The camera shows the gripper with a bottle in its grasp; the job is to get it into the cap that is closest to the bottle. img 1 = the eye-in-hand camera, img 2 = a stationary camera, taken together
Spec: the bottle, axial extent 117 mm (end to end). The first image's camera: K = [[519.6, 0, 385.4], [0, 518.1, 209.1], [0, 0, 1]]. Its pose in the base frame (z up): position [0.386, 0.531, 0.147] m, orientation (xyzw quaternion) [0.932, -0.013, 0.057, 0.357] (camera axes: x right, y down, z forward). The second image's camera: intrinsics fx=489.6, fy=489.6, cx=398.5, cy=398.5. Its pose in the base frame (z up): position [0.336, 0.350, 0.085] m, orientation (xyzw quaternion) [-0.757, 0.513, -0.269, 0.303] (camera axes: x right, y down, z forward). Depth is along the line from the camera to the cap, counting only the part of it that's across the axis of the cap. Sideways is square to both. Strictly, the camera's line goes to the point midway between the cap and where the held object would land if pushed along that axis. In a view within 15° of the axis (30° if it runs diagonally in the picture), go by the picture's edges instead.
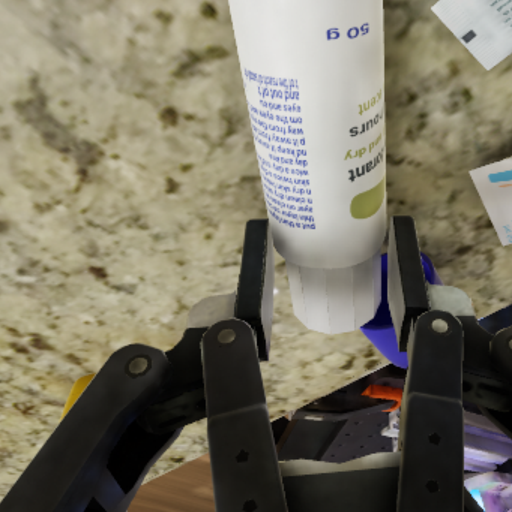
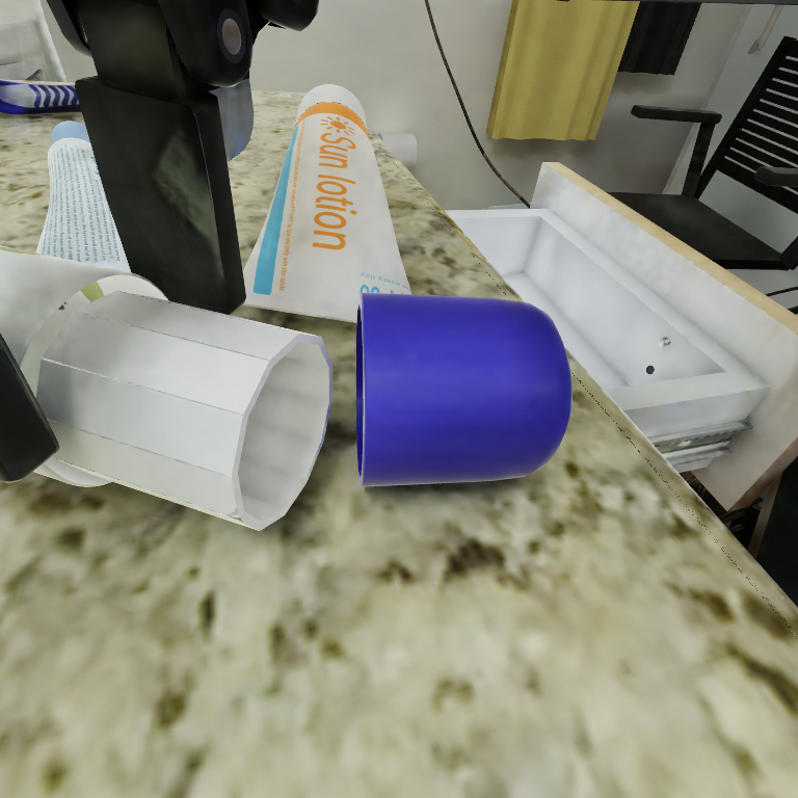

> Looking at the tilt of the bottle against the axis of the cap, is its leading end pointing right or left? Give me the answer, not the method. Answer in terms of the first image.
left
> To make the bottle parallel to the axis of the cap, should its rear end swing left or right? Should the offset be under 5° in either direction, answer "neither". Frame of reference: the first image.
left
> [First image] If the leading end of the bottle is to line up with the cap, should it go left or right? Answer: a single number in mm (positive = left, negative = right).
-18.3
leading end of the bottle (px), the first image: (336, 298)
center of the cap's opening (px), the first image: (389, 287)
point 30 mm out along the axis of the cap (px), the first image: (355, 238)
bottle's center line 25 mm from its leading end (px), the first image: (331, 248)
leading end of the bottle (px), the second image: (291, 431)
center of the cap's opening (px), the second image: (359, 390)
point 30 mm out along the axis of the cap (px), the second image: (202, 390)
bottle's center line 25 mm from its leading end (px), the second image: (161, 395)
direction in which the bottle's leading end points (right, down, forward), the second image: [0.95, 0.24, -0.21]
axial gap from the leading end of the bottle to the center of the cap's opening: 11.7 mm
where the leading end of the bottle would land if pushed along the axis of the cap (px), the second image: (364, 430)
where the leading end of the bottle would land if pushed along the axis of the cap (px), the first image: (350, 315)
